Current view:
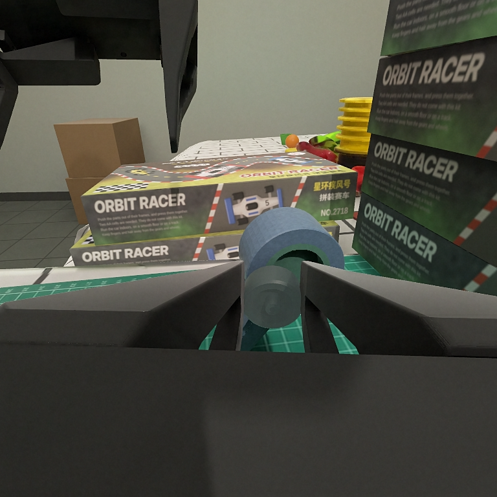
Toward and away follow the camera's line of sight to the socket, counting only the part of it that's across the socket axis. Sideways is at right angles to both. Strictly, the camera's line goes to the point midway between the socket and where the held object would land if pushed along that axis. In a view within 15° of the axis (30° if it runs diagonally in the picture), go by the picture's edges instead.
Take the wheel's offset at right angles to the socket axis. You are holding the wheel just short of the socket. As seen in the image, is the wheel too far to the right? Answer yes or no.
No
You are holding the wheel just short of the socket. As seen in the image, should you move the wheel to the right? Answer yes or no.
Yes
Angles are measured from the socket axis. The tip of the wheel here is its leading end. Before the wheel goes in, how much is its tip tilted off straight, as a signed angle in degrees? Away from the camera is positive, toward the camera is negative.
+6°
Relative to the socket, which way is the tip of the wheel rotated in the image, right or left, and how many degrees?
Right, 11 degrees
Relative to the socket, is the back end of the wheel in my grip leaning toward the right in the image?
No
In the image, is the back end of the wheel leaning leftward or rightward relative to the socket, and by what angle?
Leftward, 11°
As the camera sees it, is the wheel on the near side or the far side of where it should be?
the near side
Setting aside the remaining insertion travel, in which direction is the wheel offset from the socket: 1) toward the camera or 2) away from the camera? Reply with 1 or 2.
1
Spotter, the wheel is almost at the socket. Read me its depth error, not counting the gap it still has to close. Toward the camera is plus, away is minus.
+6 mm
